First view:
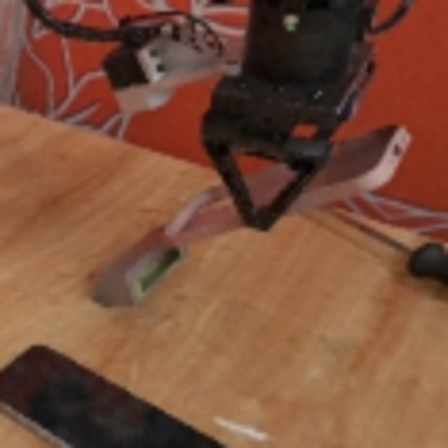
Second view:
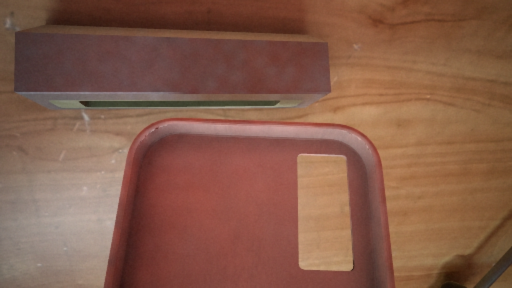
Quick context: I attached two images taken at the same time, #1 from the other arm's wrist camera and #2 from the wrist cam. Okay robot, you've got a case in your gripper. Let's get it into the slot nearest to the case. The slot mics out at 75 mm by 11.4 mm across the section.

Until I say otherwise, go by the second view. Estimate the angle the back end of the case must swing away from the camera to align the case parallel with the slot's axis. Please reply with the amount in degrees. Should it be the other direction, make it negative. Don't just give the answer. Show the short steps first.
If it were straight, the case would be seen about 82° from end-on
It's seen about 66° from end-on
Its back end leans 82 - 66 = 16° nearer to the camera, so its leading end points further from the camera
Answer: 16
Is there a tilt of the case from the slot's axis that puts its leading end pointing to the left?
No
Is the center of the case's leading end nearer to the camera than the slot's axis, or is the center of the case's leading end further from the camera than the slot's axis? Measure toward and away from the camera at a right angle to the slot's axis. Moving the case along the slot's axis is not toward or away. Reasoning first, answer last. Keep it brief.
The second view: leading end at [256, 125], slot at [185, 103]
The first view: leading end at [178, 221], slot at [160, 267]
Let g be the gap along the axis, d the offset away from the second view's camera, and s the offset to the right in the second view
s ≈ 24.3 mm
In the second view it looks 7.0 mm out along the axis: 0.98 g + 0.21 d - 0.02 s = 7.0
In the first view it looks -34.9 mm across the axis (down is positive): 0.9 d - 0.43 s = -34.9
Solving: g = 13.5 mm, d = -27.2 mm
Answer: Nearer
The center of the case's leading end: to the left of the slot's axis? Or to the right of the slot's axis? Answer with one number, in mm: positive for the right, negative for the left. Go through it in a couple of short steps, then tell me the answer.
Leading end at [256, 125], slot at [185, 103]
Gap along the axis ≈ 13.4 mm
Pushed straight in, it lands at [254, 84]
Its miss has a component of 68.6 px to the right
Scale that way ≈ 2.82 px/mm
Offset = 68.6 / 2.82 = 24.3 mm
Answer: 24.3
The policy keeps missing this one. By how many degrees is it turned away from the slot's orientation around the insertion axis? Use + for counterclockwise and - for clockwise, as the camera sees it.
10°
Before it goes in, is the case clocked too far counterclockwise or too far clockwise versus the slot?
counterclockwise
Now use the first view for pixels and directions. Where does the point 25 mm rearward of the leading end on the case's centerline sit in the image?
[207, 212]
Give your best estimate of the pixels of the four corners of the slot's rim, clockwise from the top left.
[138, 279], [177, 243], [181, 257], [143, 293]
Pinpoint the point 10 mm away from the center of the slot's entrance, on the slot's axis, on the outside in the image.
[174, 267]
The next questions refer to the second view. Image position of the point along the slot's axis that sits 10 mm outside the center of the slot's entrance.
[186, 129]
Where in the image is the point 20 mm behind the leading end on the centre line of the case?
[253, 187]
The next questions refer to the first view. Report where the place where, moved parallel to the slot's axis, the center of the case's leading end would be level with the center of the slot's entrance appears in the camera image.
[160, 222]
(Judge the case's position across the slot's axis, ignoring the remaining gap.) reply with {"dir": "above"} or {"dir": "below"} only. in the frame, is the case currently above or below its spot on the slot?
{"dir": "above"}
